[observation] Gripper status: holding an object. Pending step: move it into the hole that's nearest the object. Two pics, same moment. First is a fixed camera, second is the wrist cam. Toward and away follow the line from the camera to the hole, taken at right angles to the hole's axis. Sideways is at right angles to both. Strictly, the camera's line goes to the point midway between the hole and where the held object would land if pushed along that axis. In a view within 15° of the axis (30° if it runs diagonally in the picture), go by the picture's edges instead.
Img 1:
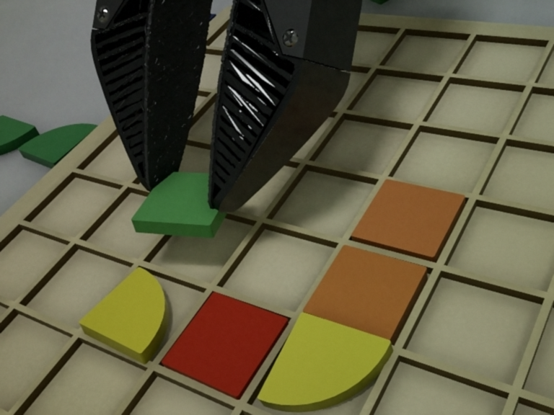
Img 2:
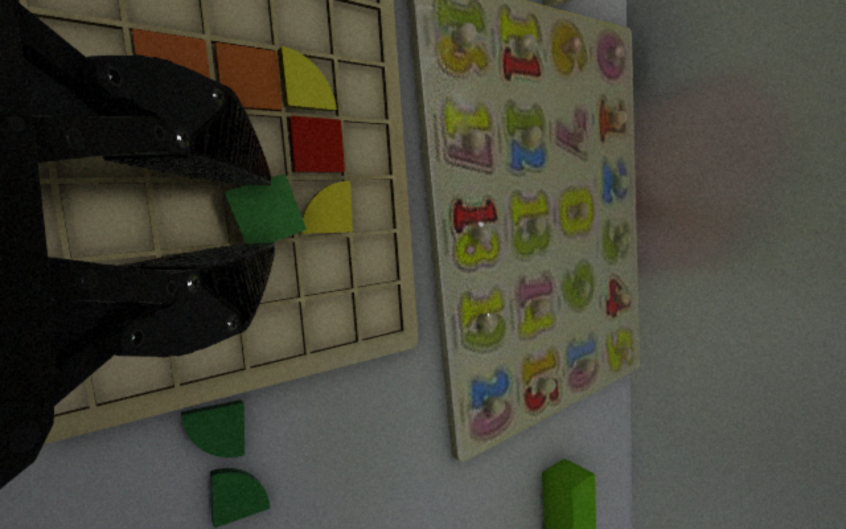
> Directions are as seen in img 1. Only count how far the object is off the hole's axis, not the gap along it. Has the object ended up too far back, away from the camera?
Yes

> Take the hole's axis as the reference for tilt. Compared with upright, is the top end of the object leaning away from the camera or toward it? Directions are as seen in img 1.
away

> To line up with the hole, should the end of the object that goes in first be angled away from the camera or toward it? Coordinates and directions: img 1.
away

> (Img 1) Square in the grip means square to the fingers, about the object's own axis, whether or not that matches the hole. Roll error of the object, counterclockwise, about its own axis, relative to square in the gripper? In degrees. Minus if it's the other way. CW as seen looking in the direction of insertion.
18

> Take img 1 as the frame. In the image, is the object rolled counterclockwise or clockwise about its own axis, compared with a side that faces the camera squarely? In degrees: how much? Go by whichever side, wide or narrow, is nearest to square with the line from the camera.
clockwise, 32°

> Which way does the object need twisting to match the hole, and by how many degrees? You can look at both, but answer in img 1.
Clockwise, 16°

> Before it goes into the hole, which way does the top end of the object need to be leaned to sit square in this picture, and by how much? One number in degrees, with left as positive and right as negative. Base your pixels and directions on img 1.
7°
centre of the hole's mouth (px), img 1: [200, 240]
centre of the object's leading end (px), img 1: [189, 209]
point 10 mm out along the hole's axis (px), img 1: [190, 219]
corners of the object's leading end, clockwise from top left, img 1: [169, 183], [242, 186], [213, 238], [134, 232]
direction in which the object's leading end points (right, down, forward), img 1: [0.15, 0.80, 0.58]
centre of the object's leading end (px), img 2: [265, 211]
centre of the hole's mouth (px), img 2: [262, 210]
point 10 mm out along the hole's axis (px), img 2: [268, 210]
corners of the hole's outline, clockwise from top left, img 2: [227, 181], [288, 180], [294, 237], [234, 243]
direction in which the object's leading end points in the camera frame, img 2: [-0.44, -0.09, 0.89]
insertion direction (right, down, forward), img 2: [-0.57, -0.07, 0.82]
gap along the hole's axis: 13 mm
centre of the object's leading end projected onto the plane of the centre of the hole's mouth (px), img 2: [258, 212]
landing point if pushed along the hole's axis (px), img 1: [201, 236]

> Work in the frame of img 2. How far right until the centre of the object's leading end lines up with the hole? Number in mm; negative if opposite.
2

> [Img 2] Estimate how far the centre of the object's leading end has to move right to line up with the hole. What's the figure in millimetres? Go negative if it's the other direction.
2

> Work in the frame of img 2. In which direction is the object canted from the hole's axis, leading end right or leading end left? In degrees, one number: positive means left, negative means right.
-9

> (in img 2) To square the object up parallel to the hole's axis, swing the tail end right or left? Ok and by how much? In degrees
right, 9°
